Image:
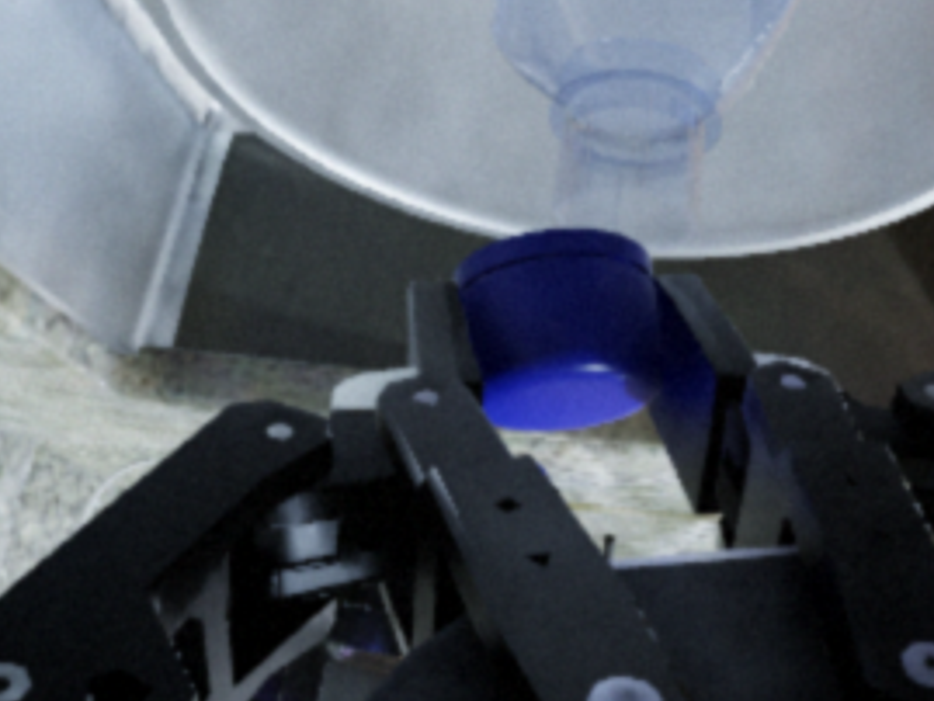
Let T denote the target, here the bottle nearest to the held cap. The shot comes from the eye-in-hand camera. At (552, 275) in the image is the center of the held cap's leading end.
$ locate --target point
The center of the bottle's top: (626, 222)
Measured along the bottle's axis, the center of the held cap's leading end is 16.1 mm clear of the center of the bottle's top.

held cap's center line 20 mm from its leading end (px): (564, 394)
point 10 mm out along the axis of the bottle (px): (621, 275)
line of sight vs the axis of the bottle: 63 deg
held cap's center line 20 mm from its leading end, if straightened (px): (535, 394)
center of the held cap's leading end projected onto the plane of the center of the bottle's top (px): (563, 186)
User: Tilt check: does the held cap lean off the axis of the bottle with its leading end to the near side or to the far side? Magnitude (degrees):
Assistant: far side, 2 deg
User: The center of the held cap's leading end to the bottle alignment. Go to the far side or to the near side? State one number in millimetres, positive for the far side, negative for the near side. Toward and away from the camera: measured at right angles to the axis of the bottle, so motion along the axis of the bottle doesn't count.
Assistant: 10.6
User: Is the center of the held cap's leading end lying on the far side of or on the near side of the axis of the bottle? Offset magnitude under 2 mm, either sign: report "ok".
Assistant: near side
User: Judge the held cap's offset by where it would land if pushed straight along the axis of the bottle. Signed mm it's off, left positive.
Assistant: 11.2 mm
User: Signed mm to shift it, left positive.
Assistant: -11.2 mm
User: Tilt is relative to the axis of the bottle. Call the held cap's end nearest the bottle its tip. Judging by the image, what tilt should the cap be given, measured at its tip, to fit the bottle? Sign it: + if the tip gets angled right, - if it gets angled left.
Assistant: 13°
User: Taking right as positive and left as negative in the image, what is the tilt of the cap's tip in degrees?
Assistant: -13°
